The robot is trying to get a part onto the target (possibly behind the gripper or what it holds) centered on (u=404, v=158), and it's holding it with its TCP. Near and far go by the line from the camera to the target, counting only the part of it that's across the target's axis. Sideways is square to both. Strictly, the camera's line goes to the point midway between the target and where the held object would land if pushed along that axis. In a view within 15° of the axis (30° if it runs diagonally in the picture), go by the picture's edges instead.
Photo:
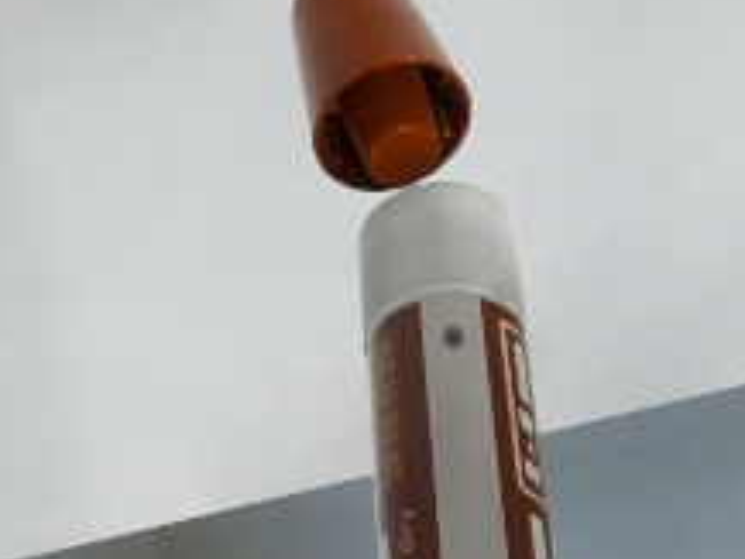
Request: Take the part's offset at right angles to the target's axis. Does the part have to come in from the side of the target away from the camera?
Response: Yes
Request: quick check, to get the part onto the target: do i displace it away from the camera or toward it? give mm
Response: toward the camera, 9.1 mm
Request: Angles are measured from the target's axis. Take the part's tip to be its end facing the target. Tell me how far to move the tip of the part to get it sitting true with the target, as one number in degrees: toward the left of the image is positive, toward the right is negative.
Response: 10.9°
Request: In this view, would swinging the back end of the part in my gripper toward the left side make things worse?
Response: Yes
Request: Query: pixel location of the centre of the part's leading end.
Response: (435, 238)
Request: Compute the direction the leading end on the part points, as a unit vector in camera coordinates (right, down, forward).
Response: [0.02, -0.84, 0.55]
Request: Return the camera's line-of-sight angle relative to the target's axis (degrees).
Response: 41.6
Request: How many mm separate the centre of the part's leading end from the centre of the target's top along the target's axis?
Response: 4.4 mm
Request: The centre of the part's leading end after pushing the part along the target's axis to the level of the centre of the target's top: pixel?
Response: (426, 213)
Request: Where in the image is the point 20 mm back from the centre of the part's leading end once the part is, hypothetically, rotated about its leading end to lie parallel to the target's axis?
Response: (481, 359)
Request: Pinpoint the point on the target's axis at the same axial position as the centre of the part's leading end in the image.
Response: (414, 183)
